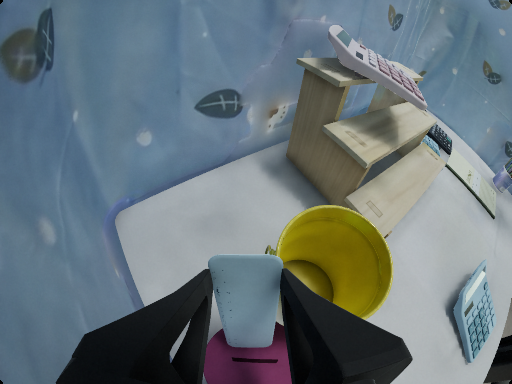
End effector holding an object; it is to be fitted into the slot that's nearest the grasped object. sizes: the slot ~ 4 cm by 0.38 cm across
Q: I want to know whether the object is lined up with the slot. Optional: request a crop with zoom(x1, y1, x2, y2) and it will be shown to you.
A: zoom(150, 220, 300, 370)
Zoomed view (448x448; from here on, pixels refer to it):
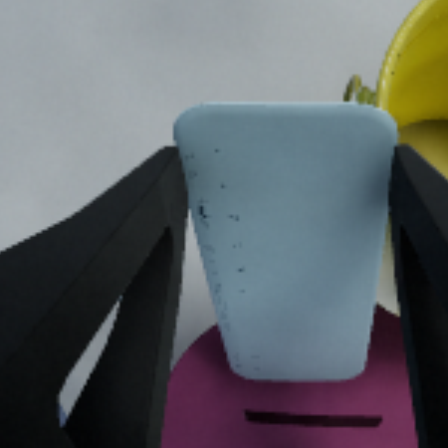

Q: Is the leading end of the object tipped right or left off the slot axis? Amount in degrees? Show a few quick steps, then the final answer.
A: Leading end at (298, 380)
50 mm back along its center line: (293, 308)
If it were straight, that would be at (289, 308)
The difference has a component of 4.3 px right
At about 4.27 px/mm, that's 4.3 / 4.27 = 1.0 mm
Its back end leans asin(1.0 / 50) = 1° that way, so its leading end points left
=> Left, 1 deg

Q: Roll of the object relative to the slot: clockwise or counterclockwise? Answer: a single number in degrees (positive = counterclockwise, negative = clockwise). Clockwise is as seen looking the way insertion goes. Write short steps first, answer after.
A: Across its leading end, its midline runs from (245, 378) to (350, 379)
Matched to the slot, that would run from (246, 376) to (350, 382)
So it's rolled about 4° counterclockwise
=> 4

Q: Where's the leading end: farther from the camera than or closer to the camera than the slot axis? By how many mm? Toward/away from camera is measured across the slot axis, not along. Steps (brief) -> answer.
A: Leading end at (298, 380), slot at (312, 420)
Gap along the axis ≈ 0.7 mm
Pushed straight in, it lands at (298, 380)
Its miss has a component of 40.9 px farther from the camera
Scale that way ≈ 3.0 px/mm
Offset = 40.9 / 3.0 = 13.6 mm
=> Farther, 13.6 mm

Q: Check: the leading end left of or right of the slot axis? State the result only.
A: Left

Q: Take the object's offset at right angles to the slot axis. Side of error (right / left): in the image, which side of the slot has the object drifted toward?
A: Left
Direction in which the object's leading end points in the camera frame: [0.00, 0.88, 0.48]
